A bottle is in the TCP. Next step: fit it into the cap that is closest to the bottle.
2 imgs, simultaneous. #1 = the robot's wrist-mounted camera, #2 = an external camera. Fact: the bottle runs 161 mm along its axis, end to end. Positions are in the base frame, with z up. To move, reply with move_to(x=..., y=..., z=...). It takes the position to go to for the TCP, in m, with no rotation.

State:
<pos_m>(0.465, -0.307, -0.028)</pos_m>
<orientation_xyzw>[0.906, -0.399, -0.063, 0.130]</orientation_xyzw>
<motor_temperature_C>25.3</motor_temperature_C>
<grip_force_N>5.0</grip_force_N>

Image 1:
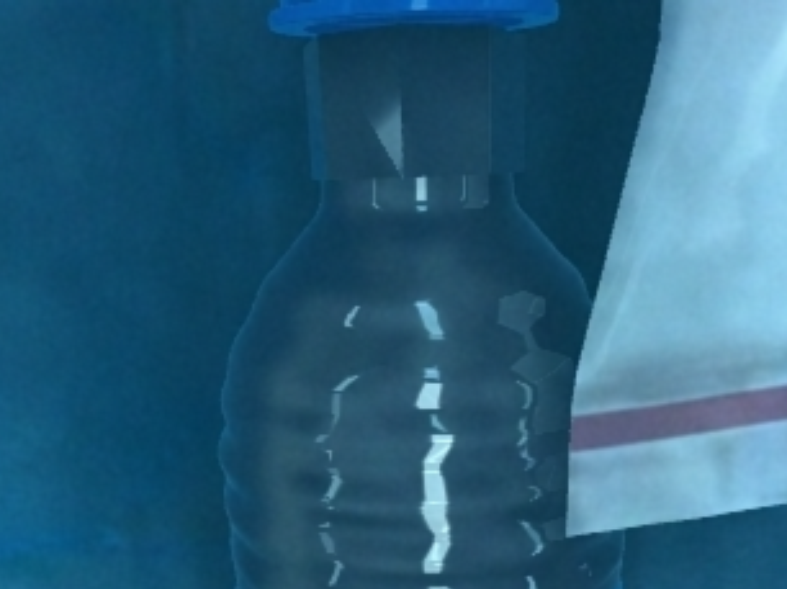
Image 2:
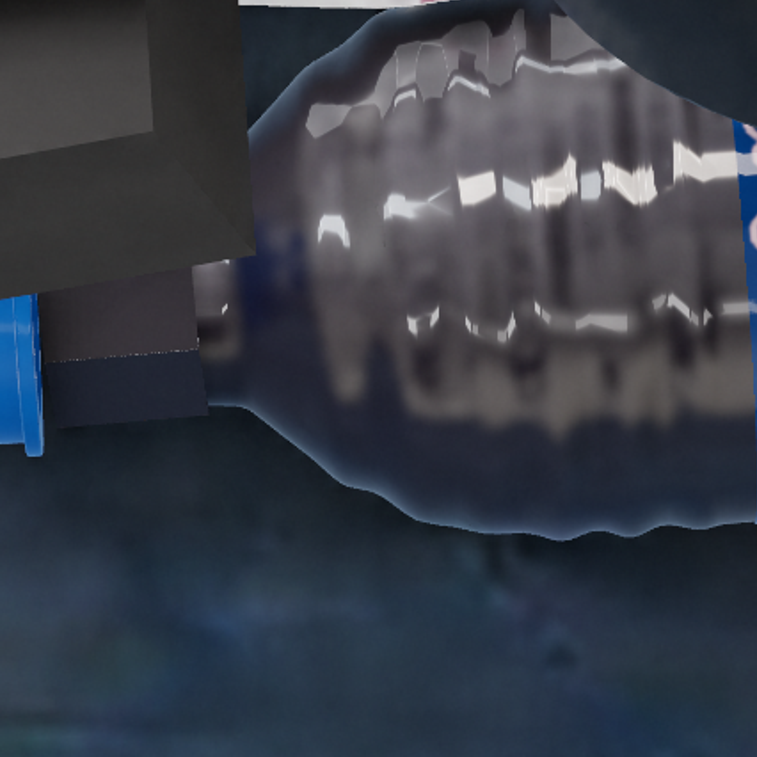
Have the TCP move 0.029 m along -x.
move_to(x=0.436, y=-0.307, z=-0.028)
